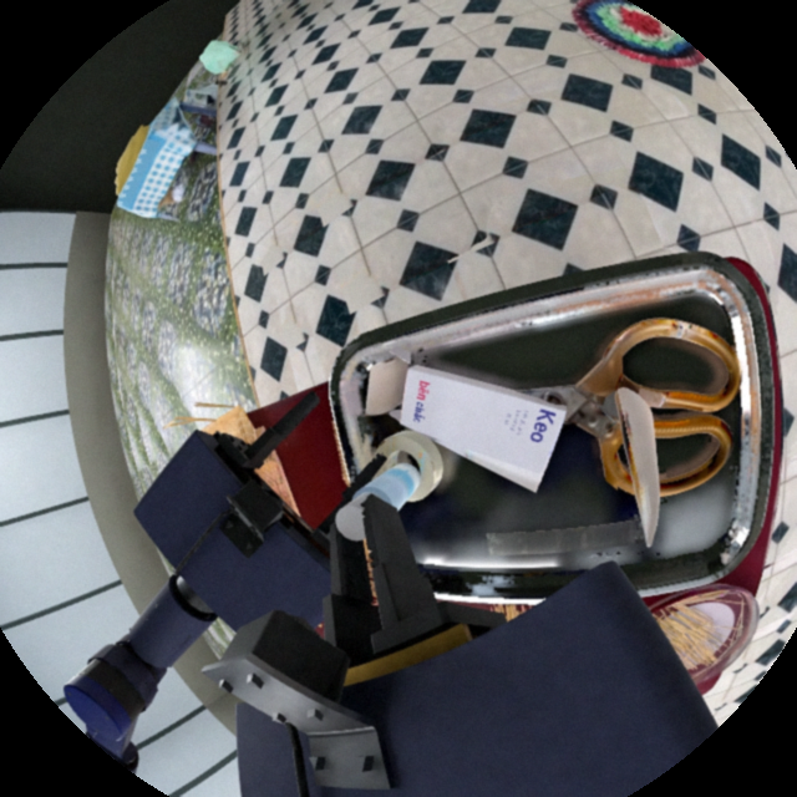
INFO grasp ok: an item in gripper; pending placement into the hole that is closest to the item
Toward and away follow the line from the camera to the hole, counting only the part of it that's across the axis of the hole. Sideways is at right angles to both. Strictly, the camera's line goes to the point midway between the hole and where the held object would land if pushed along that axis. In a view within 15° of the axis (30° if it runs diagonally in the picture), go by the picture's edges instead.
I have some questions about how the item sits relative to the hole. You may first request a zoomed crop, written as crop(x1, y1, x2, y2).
crop(330, 410, 480, 560)
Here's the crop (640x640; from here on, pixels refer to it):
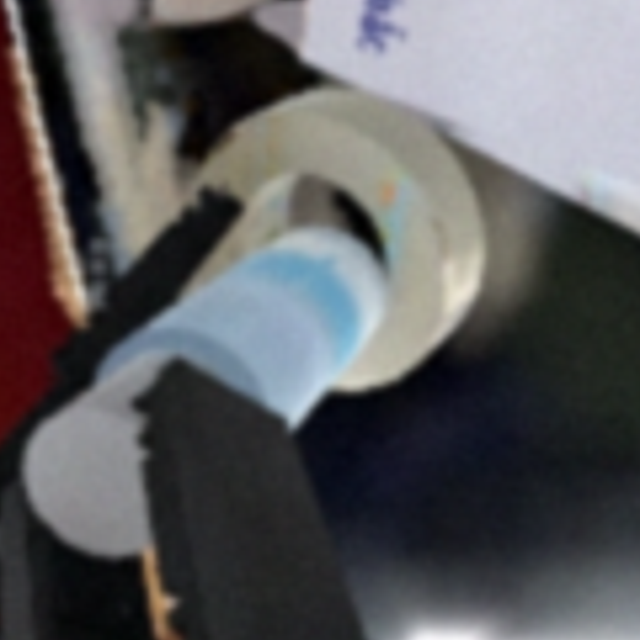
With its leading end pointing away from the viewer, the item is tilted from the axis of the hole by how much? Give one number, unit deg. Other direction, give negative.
15.2
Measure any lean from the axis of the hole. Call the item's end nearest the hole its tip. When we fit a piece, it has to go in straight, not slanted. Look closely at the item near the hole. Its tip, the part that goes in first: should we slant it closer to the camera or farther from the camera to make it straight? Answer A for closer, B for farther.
A
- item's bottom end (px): [319, 290]
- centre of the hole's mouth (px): [312, 254]
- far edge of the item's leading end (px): [269, 326]
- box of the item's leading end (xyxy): [255, 226, 385, 352]
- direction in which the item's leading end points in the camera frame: [0.27, 0.00, 0.96]
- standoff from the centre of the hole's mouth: 5.5 mm
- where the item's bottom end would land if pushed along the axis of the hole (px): [335, 278]
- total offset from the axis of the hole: 5.4 mm
